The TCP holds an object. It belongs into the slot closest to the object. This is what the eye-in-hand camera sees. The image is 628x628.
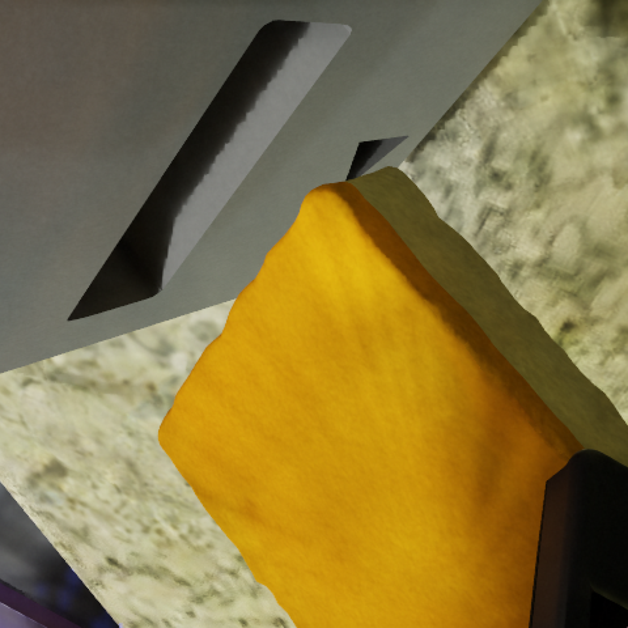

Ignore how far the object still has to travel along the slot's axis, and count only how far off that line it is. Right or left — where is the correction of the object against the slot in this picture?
Right

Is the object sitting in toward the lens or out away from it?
out

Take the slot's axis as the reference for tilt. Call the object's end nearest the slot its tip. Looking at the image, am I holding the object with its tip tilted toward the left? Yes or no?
Yes
